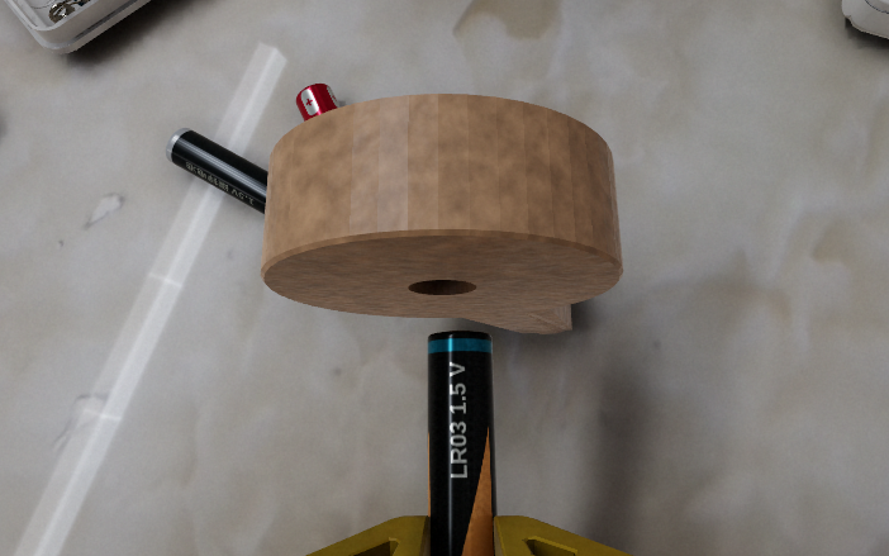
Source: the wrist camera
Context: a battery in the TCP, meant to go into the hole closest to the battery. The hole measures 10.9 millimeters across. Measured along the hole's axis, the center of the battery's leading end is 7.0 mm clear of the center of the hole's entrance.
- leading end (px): (459, 332)
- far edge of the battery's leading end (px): (459, 337)
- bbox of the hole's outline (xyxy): [408, 279, 476, 295]
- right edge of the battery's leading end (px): (491, 332)
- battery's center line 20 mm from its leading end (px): (461, 467)
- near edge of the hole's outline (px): (441, 279)
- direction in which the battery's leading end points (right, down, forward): [-0.01, -0.96, 0.27]
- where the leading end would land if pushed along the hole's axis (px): (458, 289)
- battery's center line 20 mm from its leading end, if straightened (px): (461, 467)
